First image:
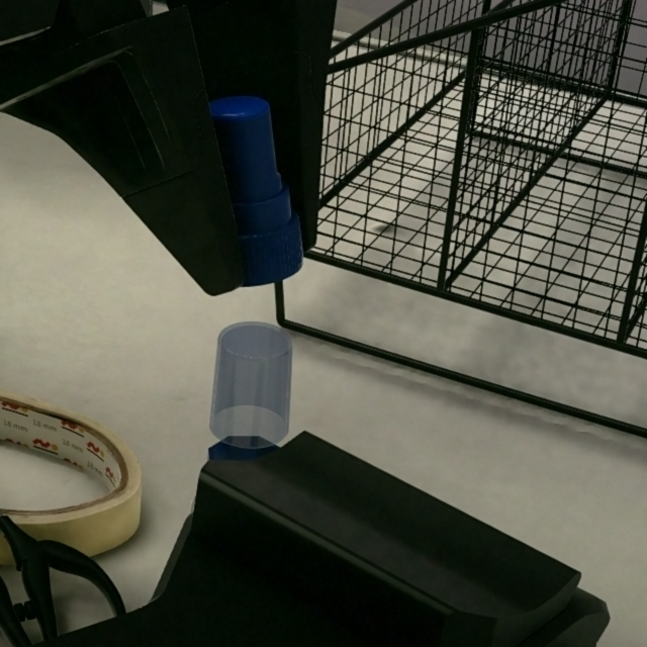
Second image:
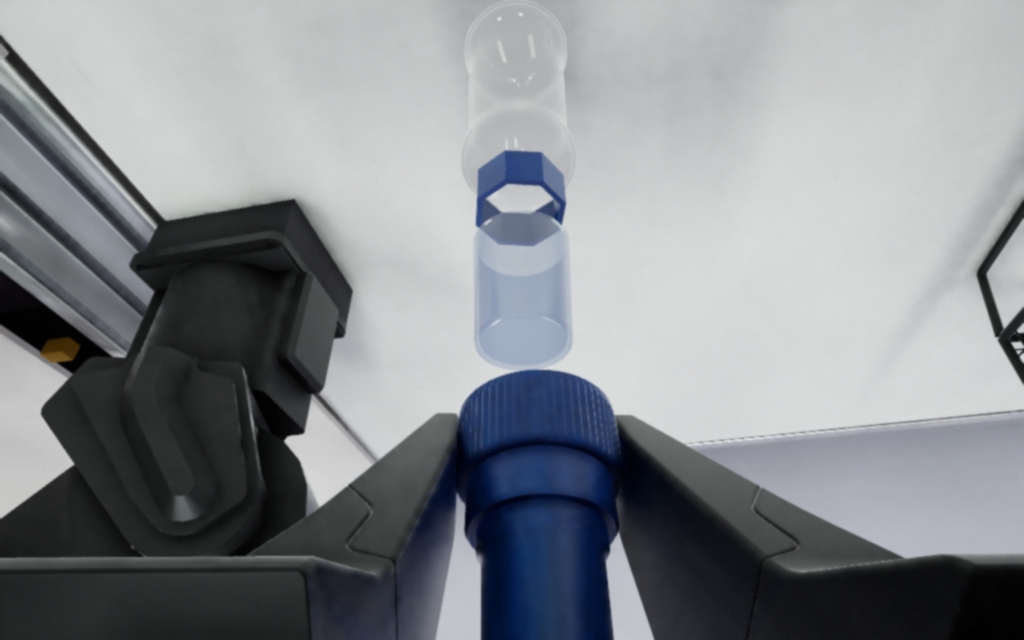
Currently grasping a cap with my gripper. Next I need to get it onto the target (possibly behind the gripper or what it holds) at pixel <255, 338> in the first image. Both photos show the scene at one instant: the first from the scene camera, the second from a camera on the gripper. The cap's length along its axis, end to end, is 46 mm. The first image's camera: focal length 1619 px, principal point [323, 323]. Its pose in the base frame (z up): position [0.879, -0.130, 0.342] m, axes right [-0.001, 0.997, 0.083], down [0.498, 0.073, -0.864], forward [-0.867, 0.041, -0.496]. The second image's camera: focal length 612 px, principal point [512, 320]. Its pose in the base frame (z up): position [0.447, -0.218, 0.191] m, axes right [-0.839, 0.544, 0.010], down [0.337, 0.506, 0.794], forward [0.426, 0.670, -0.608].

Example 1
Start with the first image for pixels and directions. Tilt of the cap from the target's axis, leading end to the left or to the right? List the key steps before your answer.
Leading end at [251, 267]
30 mm back along its center line: [240, 161]
If it were straight, that would be at [258, 165]
The difference has a component of 18.0 px to the left
At about 3.87 px/mm, that's 18.0 / 3.87 = 4.7 mm
Its rear end leans asin(4.7 / 30) = 9° that way, so its leading end points to the right
=> Right
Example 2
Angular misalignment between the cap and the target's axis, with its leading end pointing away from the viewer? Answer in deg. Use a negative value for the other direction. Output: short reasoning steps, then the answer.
Leading end at [251, 267]
30 mm back along its center line: [240, 161]
If it were straight, that would be at [258, 165]
The difference has a component of 4.9 px away from the viewer
At about 1.6 px/mm, that's 4.9 / 1.6 = 3.1 mm
Its rear end leans asin(3.1 / 30) = 6° that way, so its leading end points toward the viewer
=> -6
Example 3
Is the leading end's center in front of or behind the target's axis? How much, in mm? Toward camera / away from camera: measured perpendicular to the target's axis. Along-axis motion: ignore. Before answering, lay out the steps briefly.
The first image: leading end at [251, 267], target at [255, 338]
The second image: leading end at [536, 421], target at [523, 345]
Let g be the gap along the axis, d the offset away from the first image's camera, and s the offset to the right in the first image
s ≈ -2.5 mm
In the first image it looks 18.8 mm out along the axis: 0.86 g + 0.51 d = 18.8
In the second image it looks 1.9 mm across the axis (right is positive): 0.85 d + 0.52 s = 1.9
Solving: g = 19.6 mm, d = 3.8 mm
=> 3.8 mm behind
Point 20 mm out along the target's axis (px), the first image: [260, 274]
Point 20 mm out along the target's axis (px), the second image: [526, 434]
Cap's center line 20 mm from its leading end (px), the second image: [541, 523]
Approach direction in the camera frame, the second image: [-0.01, -0.79, 0.61]
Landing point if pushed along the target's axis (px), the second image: [532, 333]
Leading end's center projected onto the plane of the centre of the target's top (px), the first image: [246, 331]
